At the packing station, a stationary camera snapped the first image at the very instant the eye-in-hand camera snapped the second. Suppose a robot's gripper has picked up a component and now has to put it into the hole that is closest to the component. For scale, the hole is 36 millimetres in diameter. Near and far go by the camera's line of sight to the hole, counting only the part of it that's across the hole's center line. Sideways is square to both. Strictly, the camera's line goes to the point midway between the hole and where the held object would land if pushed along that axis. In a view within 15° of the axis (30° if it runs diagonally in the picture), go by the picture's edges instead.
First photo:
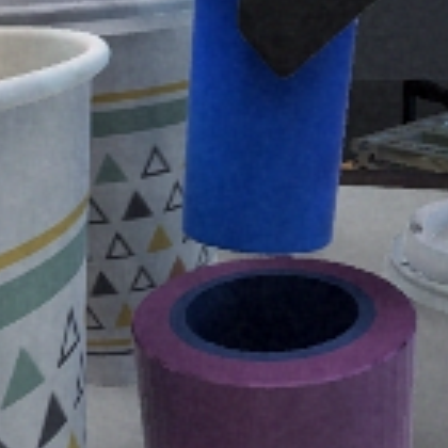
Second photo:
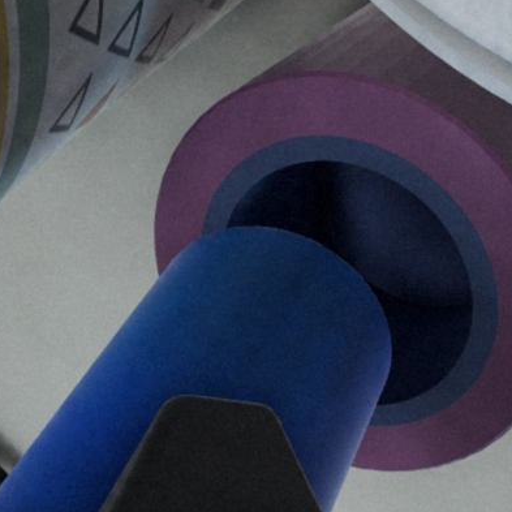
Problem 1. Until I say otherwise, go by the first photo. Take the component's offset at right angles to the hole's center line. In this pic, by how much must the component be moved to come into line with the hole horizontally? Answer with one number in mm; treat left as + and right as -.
-2.4 mm
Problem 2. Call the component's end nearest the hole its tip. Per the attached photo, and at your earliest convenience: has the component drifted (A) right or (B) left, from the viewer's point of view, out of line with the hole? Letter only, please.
B
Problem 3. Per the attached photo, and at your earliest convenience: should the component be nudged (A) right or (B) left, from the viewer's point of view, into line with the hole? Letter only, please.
A
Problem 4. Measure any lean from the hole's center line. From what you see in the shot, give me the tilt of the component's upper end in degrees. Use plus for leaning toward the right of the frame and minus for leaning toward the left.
7°
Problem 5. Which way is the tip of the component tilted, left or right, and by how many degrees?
Left, 7 degrees
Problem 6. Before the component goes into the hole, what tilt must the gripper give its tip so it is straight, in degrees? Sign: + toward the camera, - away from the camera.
-6°
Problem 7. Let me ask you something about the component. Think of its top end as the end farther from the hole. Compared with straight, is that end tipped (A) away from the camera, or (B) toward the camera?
A
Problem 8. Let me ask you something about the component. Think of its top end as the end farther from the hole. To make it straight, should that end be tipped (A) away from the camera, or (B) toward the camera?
B
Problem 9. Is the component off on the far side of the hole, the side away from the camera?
No
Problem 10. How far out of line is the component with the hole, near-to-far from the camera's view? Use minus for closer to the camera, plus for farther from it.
-0.8 mm
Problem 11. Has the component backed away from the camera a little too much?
No
